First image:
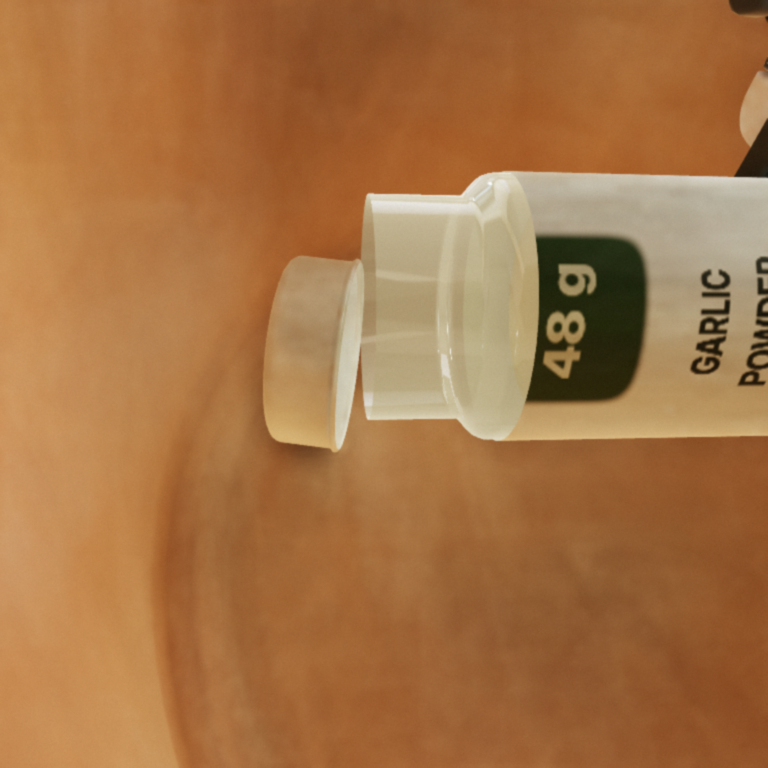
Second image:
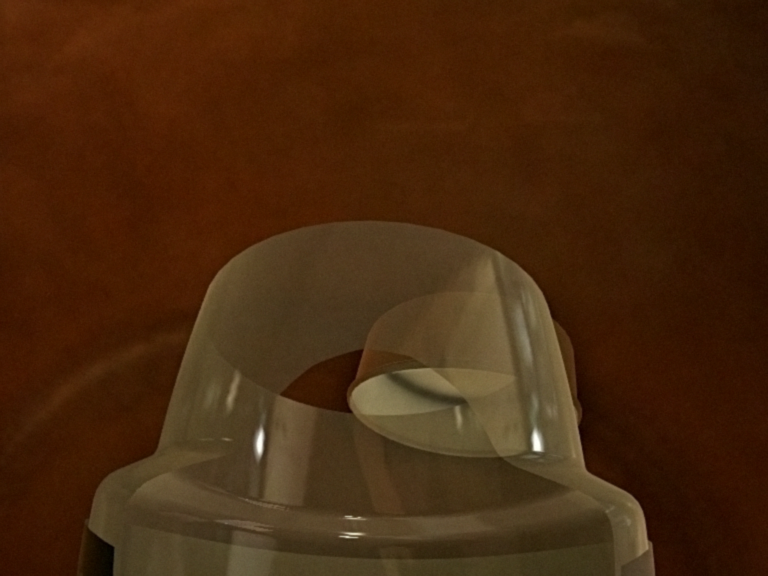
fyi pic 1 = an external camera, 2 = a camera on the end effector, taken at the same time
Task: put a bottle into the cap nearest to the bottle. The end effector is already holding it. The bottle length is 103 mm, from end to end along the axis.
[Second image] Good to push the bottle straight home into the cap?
Not yet. Tilt the bottle's rear end 11° to the left, pivoting on its leading end. Move the bottle 13 mm to the right and 27 mm away from the viewer. Then slide it straight in.
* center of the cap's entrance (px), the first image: (349, 356)
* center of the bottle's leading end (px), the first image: (366, 309)
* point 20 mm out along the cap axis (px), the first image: (443, 368)
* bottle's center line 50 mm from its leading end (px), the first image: (659, 310)
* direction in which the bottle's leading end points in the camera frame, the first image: [-1.00, 0.01, -0.10]
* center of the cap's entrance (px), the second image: (462, 423)
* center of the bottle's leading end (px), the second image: (374, 356)
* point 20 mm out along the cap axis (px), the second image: (444, 538)
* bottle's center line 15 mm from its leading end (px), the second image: (369, 503)
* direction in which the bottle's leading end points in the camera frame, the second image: [0.02, -0.77, 0.64]
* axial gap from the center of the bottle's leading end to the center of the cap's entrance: 5 mm
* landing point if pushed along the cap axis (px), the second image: (384, 319)
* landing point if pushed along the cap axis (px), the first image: (337, 305)
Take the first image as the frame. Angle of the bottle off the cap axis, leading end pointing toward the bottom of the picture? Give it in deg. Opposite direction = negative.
7
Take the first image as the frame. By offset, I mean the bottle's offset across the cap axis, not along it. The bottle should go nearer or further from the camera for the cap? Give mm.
Further, 28 mm.
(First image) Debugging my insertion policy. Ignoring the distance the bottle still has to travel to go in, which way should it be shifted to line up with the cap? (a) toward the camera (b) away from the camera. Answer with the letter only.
b
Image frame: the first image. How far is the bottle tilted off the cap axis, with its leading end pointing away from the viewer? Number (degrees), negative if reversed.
-8
